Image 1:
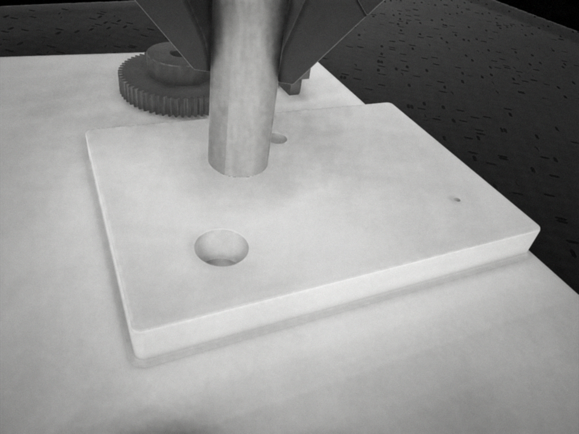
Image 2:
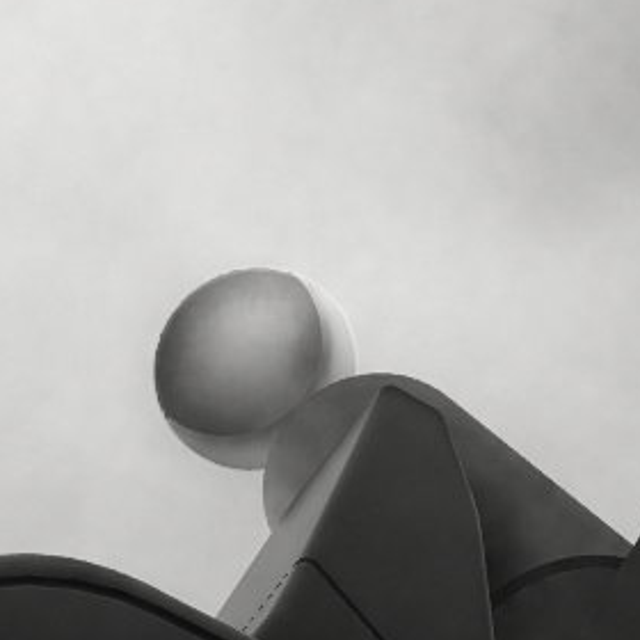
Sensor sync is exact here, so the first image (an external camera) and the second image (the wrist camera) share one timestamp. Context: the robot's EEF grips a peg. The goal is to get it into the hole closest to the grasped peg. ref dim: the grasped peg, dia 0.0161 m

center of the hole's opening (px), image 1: (221, 246)
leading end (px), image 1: (238, 161)
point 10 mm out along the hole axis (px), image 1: (223, 222)
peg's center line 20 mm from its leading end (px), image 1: (243, 92)
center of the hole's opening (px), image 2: (256, 369)
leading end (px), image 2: (373, 483)
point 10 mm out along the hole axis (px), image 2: (279, 391)
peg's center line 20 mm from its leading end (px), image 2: (445, 559)
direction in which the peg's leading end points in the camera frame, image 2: [-0.21, -0.17, 0.96]
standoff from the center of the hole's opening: 33.0 mm
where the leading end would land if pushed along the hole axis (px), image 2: (284, 397)
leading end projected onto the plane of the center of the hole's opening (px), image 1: (231, 249)

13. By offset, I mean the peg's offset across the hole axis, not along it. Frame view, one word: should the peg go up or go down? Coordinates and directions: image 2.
up

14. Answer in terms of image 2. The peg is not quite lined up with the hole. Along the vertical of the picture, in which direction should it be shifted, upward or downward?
Upward

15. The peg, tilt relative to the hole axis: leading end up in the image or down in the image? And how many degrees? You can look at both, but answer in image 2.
1° up

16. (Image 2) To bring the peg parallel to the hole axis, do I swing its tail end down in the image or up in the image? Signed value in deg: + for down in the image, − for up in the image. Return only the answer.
-1

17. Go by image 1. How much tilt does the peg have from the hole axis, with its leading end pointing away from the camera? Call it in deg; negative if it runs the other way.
+1
